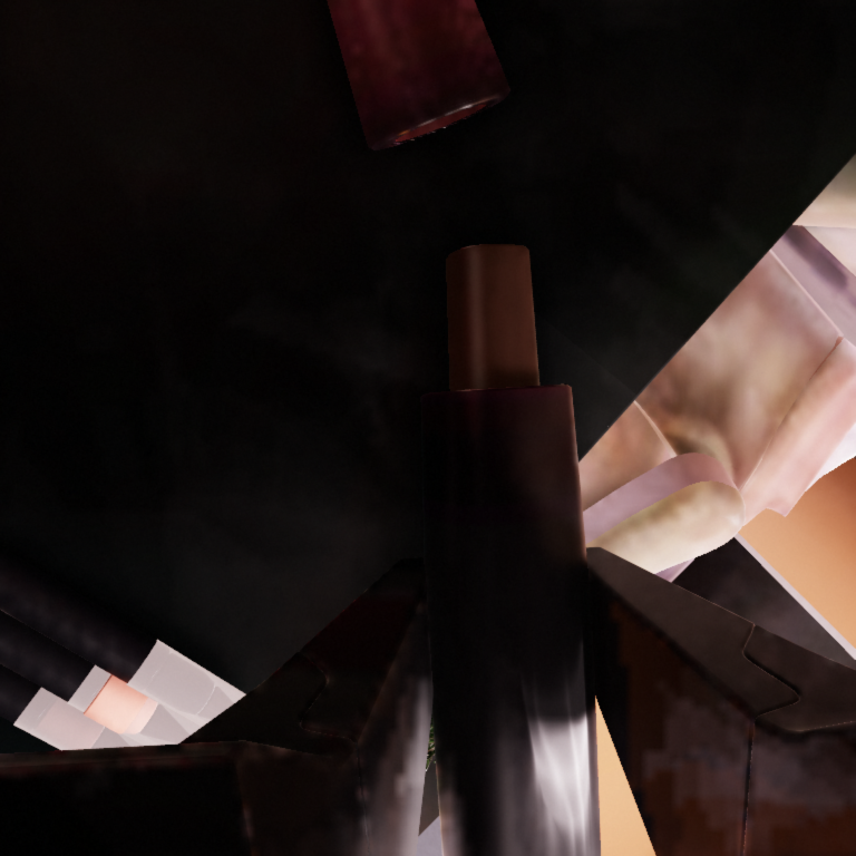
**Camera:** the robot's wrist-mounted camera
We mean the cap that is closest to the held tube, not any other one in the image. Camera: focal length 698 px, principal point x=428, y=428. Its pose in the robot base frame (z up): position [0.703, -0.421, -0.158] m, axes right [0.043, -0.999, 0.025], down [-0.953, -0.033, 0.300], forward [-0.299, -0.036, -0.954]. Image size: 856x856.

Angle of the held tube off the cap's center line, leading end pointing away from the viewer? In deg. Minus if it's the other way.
17.0
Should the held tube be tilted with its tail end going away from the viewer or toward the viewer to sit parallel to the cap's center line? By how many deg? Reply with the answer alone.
away, 17.0 degrees
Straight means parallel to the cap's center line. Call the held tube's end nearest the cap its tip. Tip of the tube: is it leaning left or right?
Right.
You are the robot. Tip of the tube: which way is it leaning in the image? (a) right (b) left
a
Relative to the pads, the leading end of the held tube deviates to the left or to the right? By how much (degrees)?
right, 0.1 degrees
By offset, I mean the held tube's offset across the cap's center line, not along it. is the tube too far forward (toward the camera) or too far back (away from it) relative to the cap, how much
too far back, 3.3 mm
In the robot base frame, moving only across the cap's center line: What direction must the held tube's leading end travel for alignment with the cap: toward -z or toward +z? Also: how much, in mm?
+z, 3.3 mm
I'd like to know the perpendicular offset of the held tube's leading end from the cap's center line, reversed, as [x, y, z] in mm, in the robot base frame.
[-0.3, 0.7, 3.3]
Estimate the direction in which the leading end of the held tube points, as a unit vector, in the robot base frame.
[0.96, 0.10, -0.26]
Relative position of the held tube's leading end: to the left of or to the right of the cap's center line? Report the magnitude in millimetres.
right, 0.5 mm
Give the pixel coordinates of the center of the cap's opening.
x=439, y=123
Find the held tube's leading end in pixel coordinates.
x=486, y=251
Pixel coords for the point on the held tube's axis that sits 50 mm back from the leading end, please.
x=507, y=604
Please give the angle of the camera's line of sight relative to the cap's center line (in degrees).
85.0 degrees
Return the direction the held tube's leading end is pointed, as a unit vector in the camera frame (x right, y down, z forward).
[-0.06, -1.00, -0.04]
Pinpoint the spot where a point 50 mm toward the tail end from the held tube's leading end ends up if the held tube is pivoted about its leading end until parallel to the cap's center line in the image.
x=587, y=552
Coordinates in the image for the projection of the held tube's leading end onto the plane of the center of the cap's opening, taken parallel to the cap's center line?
x=444, y=124
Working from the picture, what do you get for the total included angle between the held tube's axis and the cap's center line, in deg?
22.6 degrees
